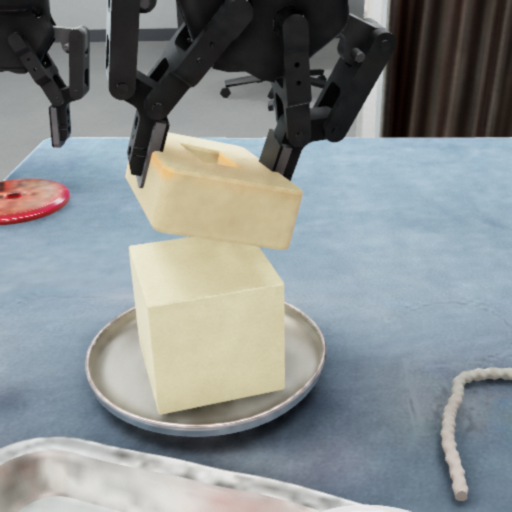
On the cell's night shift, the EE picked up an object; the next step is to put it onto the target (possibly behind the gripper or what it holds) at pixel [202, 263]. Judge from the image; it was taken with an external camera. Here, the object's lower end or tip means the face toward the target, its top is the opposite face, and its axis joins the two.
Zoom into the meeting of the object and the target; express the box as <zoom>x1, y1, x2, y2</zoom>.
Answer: <zoom>80, 90, 330, 340</zoom>
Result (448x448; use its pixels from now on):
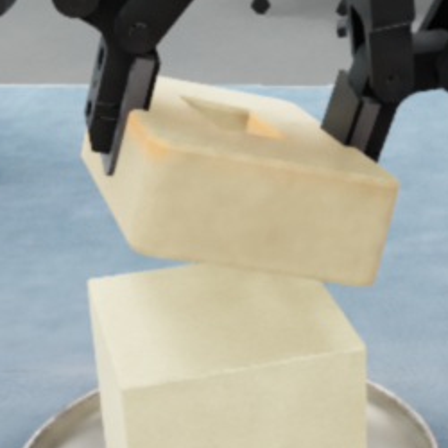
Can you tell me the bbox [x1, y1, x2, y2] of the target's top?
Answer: [85, 247, 368, 387]
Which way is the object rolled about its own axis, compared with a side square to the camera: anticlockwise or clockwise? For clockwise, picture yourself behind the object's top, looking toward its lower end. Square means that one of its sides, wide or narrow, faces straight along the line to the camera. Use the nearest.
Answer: anticlockwise
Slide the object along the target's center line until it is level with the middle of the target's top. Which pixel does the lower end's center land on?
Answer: (219, 297)
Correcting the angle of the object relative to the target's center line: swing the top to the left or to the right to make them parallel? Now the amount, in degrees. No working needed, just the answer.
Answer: left, 15.3°
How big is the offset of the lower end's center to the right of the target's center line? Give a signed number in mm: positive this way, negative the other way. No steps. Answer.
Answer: 0.5
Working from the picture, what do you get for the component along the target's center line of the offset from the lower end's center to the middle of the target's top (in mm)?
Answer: 26.7 mm
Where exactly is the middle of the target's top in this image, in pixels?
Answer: (219, 310)
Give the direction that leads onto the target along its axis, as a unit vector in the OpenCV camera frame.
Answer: [0.02, 0.89, 0.46]
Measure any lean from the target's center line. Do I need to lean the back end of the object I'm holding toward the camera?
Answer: Yes.
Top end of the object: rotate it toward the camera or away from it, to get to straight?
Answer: Toward
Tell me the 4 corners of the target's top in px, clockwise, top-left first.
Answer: (85, 277), (299, 247), (368, 346), (119, 387)
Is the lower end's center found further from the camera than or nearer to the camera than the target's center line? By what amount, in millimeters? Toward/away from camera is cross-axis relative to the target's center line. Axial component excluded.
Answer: further, 7.9 mm
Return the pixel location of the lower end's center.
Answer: (215, 217)
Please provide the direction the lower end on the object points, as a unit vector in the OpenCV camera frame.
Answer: [-0.23, 0.93, 0.28]
